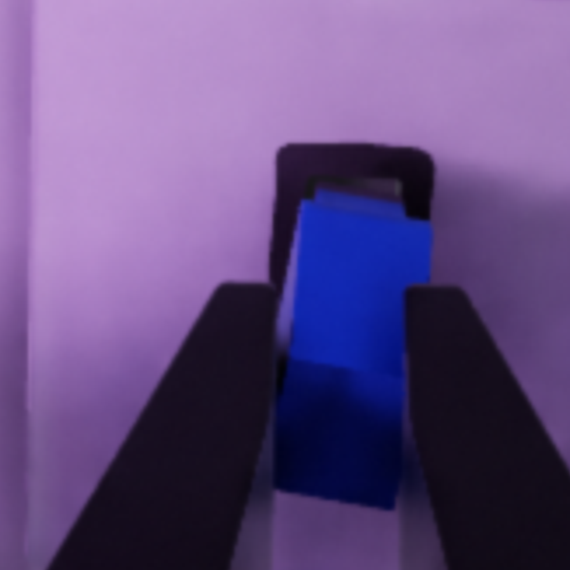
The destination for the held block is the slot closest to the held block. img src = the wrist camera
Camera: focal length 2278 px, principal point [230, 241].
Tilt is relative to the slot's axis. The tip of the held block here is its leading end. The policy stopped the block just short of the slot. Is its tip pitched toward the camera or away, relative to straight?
Its tip is pitched toward the camera.
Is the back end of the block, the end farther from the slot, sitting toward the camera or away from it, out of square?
Away from it
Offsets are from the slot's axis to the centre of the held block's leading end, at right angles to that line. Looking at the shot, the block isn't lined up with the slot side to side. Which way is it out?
Left
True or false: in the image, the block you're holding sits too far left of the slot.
True
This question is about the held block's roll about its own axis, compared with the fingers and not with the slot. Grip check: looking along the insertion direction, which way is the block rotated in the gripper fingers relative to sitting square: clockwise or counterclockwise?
Clockwise
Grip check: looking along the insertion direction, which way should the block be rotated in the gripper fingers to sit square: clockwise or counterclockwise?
Counterclockwise
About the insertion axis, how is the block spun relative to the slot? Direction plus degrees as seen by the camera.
CW 8°
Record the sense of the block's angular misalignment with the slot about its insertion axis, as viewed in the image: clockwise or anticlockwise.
clockwise
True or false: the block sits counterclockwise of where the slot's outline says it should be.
False.
